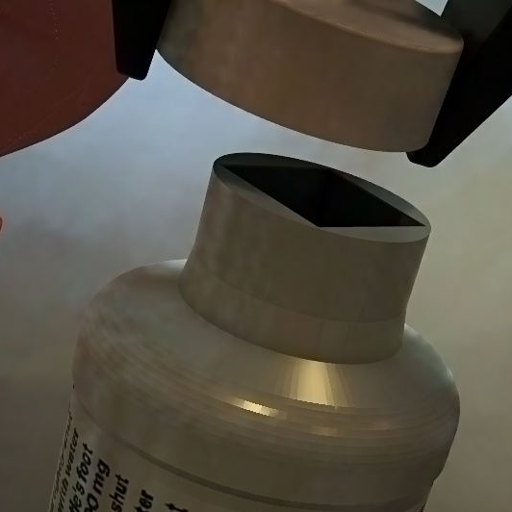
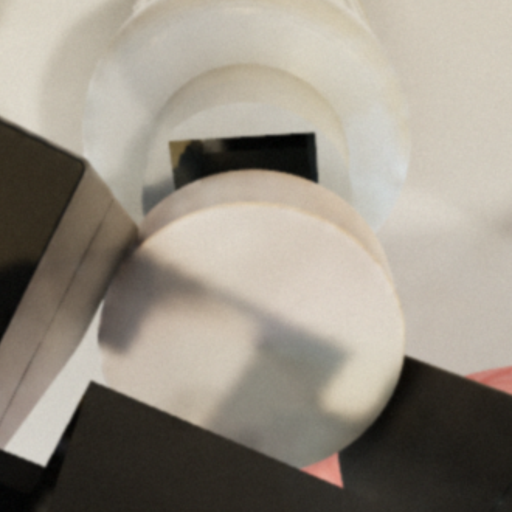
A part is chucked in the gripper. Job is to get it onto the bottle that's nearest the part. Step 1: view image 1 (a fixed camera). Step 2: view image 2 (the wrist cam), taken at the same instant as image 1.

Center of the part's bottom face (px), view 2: (255, 303)
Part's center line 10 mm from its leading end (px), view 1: (318, 17)
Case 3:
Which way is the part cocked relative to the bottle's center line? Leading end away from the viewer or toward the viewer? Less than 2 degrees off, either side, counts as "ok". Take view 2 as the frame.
Away
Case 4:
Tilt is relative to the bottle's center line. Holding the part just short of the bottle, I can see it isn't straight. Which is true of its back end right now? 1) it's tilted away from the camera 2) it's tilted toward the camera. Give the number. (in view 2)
2
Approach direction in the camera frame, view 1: [-0.31, 0.85, 0.42]
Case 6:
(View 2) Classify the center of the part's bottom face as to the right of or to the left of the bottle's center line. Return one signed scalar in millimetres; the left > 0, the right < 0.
-1.2
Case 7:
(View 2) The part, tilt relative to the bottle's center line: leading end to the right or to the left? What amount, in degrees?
Right, 1 degree
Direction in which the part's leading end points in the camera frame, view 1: [-0.37, 0.81, 0.45]
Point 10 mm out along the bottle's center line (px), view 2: (248, 231)
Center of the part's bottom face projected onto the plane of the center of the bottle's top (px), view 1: (275, 166)
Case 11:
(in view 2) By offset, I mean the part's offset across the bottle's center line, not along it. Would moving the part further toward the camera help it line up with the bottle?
Yes
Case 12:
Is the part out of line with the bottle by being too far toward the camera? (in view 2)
No
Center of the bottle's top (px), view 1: (324, 195)
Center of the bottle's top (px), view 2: (248, 204)
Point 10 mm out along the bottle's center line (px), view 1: (343, 126)
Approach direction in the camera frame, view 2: [-0.11, -0.45, 0.89]
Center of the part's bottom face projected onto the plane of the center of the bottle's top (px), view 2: (256, 267)
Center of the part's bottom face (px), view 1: (295, 87)
